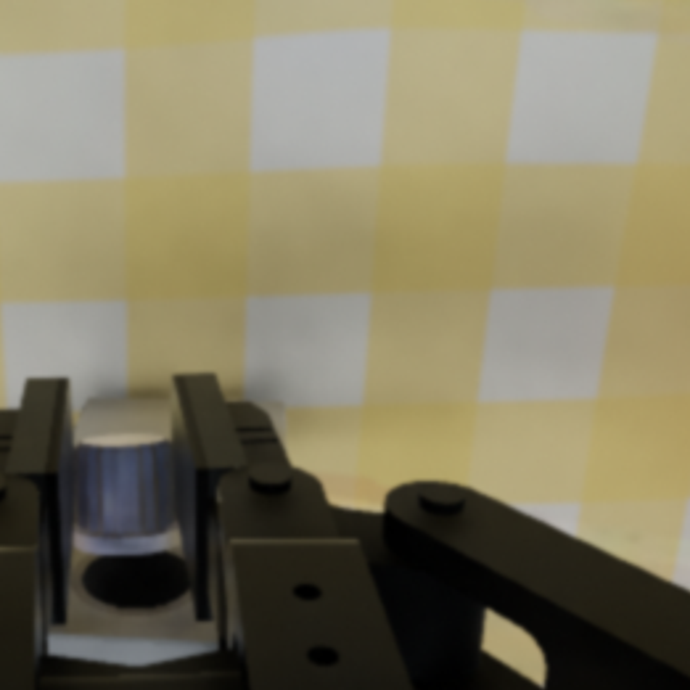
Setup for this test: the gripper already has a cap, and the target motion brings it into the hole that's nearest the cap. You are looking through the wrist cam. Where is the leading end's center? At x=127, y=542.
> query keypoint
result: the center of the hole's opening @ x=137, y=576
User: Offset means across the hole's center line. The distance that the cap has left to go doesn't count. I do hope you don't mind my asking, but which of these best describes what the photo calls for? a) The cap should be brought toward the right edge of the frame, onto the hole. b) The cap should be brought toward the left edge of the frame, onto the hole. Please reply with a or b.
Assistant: a
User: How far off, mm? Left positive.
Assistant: 2 mm
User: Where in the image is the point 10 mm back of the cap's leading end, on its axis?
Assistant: x=124, y=479
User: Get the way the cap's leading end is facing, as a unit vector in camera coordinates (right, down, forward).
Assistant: [0.04, 1.00, 0.05]
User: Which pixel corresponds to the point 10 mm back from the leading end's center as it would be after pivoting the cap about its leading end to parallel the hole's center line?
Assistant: x=124, y=485
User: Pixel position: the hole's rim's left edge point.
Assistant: x=82, y=578
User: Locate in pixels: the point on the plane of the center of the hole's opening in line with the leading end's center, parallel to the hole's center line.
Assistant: x=128, y=577
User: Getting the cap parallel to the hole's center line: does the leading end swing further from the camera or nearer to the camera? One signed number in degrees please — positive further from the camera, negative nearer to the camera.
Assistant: 17
